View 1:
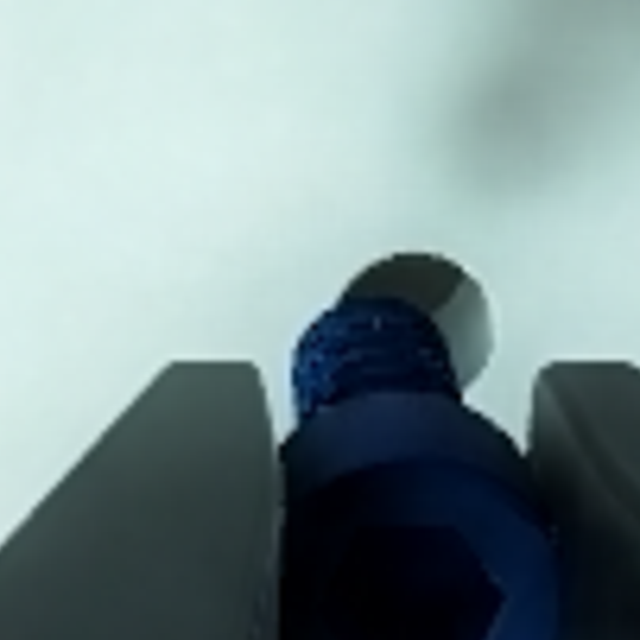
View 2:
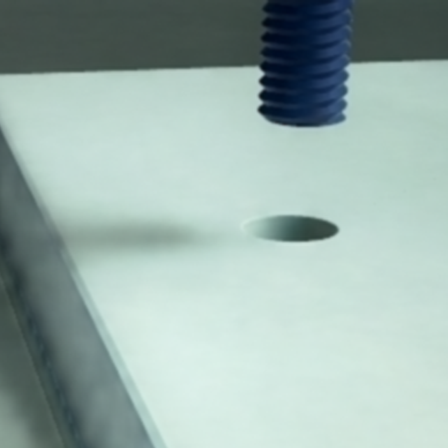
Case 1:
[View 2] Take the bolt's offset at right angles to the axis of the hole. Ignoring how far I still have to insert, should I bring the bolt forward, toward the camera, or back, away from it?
I should bring it back.
